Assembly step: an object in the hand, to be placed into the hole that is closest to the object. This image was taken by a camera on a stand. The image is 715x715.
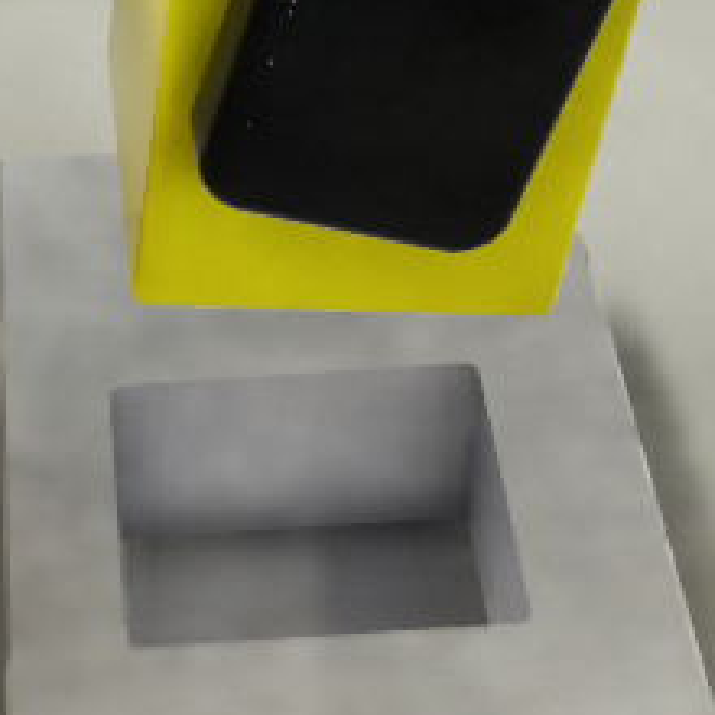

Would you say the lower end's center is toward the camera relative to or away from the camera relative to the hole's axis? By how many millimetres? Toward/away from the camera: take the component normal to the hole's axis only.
2.0 mm away
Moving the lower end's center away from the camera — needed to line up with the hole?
No
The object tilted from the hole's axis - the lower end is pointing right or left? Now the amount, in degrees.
8.4 degrees left
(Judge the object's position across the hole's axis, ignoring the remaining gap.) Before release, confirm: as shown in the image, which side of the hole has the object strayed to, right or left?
Right
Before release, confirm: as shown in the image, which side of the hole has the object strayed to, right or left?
Right
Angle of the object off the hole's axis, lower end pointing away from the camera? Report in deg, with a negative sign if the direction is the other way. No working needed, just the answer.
2.0
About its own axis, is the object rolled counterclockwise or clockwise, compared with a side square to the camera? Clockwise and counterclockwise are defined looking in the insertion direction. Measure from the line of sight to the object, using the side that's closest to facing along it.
Counterclockwise
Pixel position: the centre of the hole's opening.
[310, 498]
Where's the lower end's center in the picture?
[319, 183]
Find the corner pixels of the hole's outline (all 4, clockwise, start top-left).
[109, 386], [476, 362], [533, 622], [125, 649]
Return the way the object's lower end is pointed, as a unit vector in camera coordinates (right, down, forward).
[-0.09, 0.68, 0.73]
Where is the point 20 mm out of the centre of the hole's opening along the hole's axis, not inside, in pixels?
[310, 304]
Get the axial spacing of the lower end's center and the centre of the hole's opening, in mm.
29.8
